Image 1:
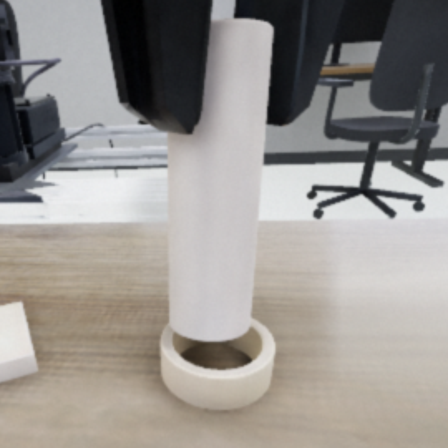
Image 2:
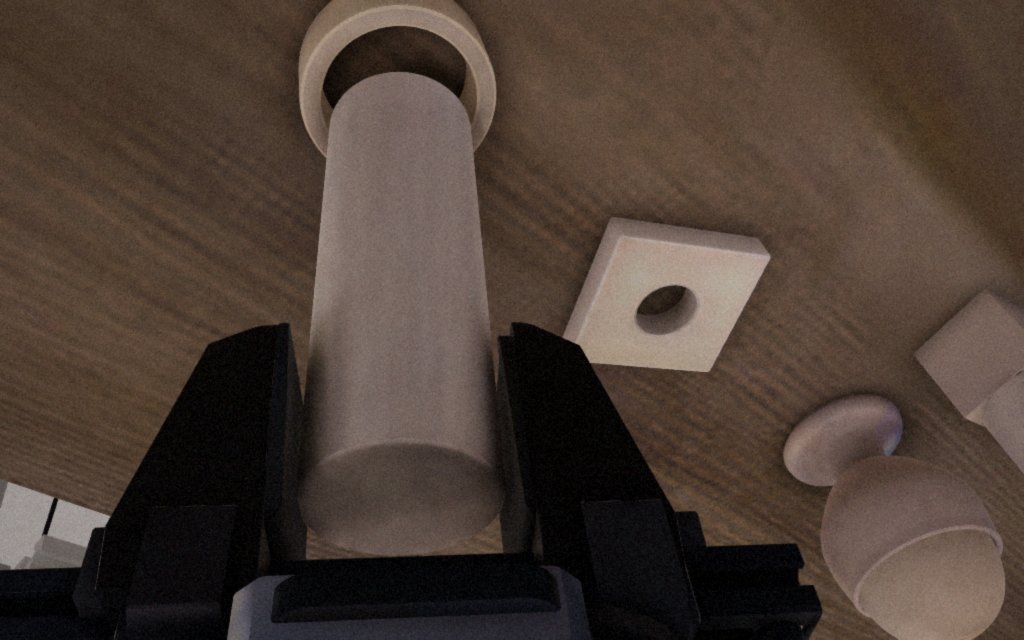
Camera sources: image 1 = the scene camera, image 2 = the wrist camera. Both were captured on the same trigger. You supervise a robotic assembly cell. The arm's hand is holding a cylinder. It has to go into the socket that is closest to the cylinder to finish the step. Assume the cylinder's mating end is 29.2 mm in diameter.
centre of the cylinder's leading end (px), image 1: x=209, y=322
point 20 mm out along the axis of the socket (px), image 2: x=411, y=150
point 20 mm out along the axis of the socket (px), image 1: x=219, y=290
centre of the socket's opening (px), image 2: x=400, y=103
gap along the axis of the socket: 4.3 mm
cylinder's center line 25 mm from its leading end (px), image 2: x=401, y=209
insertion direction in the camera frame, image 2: [-0.19, -0.63, 0.75]
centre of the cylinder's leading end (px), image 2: x=400, y=133
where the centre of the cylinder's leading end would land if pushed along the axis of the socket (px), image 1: x=208, y=331
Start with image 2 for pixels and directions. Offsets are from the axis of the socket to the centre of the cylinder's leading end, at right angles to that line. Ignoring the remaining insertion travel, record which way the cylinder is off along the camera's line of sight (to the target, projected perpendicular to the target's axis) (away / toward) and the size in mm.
Away, 4.6 mm
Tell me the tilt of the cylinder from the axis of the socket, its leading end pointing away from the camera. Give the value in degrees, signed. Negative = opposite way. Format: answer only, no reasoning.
-5
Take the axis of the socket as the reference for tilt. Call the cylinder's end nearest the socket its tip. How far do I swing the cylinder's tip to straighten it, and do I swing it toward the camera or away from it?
5°, away from the camera
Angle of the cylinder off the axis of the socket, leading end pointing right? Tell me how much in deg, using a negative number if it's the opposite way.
6
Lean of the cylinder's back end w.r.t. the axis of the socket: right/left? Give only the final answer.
left
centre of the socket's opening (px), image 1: x=216, y=338
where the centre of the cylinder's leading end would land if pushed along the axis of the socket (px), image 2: x=398, y=124
